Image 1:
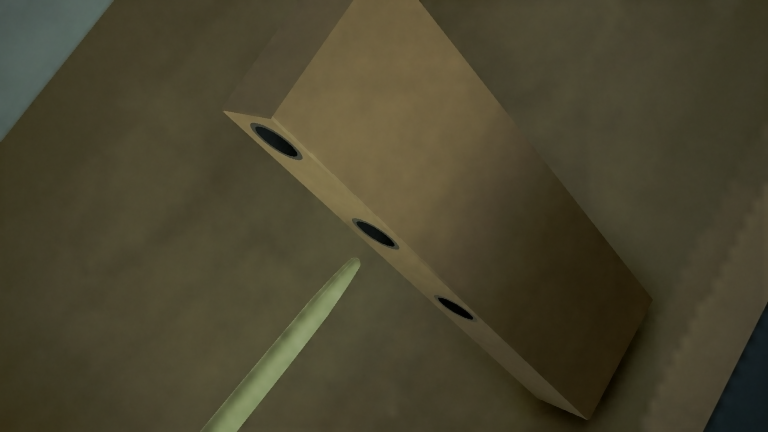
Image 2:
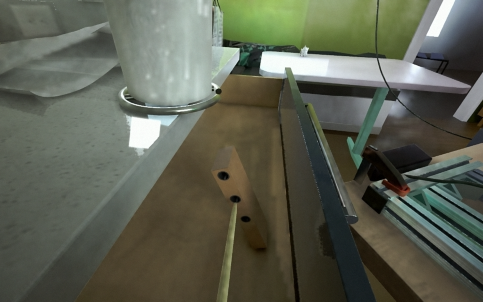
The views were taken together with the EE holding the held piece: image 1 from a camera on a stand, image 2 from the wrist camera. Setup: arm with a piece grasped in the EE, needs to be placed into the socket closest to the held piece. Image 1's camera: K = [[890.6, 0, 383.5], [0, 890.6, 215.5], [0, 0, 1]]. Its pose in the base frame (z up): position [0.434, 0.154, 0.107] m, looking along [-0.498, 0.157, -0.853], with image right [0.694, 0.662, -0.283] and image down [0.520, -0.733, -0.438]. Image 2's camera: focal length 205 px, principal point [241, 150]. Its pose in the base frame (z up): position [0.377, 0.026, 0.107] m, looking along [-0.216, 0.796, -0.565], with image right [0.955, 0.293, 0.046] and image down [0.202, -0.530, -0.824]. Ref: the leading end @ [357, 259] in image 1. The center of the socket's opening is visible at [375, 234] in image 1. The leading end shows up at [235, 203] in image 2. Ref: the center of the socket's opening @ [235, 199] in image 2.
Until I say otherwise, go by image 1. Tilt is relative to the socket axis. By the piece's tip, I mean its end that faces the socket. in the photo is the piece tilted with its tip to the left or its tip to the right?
right
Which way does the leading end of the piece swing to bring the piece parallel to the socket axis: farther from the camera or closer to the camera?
closer
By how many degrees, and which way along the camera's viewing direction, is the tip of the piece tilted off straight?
16.7° away from the camera
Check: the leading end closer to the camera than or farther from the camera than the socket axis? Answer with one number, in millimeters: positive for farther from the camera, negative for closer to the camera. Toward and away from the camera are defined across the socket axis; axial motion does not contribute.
-2.6
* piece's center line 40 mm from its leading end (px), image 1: [249, 392]
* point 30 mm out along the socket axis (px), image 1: [306, 342]
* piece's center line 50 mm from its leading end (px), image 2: [231, 233]
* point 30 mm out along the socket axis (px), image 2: [231, 221]
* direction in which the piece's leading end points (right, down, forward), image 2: [0.05, -0.29, 0.96]
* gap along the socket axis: 8.0 mm
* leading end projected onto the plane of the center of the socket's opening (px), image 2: [236, 197]
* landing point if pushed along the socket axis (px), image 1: [375, 231]
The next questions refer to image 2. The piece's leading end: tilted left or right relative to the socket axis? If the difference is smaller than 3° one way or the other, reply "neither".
neither
